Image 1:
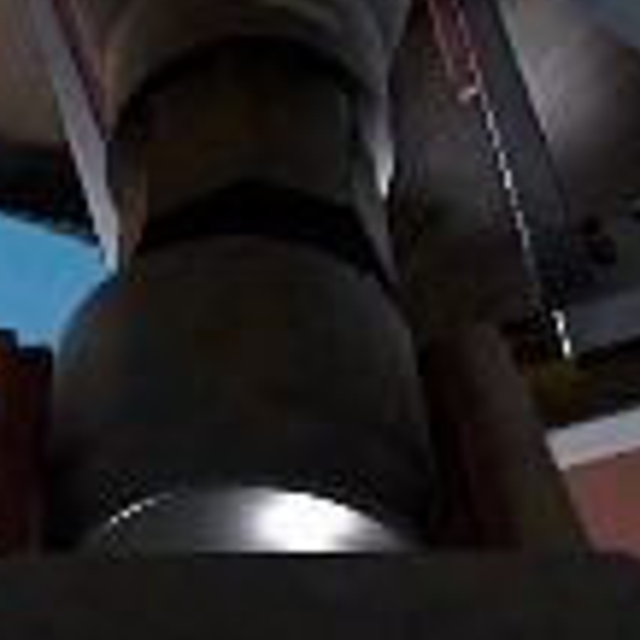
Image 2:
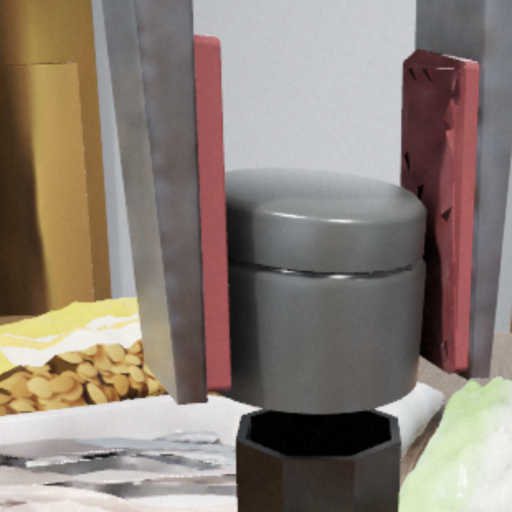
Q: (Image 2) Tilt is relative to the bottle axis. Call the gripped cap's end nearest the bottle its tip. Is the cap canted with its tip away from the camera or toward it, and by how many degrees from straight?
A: Tip away from the camera, 2°
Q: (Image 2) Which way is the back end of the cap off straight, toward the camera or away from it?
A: Toward the camera, by 2°.
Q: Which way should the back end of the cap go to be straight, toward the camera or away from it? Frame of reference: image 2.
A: Away from the camera, by 2°.
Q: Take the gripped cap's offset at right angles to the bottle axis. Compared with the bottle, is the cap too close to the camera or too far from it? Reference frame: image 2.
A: Too close
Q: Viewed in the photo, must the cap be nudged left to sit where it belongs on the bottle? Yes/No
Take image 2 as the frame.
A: No
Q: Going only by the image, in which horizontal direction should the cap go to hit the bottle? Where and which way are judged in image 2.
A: Rightward
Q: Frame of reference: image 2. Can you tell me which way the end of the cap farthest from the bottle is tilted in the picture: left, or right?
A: Right
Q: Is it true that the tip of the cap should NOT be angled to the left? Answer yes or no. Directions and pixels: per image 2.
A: yes
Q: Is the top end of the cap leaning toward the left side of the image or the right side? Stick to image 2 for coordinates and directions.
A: Right side
